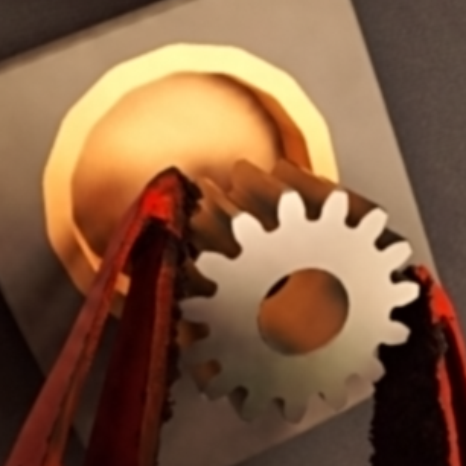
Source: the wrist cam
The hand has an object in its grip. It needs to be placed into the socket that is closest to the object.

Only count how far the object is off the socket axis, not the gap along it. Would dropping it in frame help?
No
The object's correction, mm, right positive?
-11 mm
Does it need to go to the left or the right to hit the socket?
left
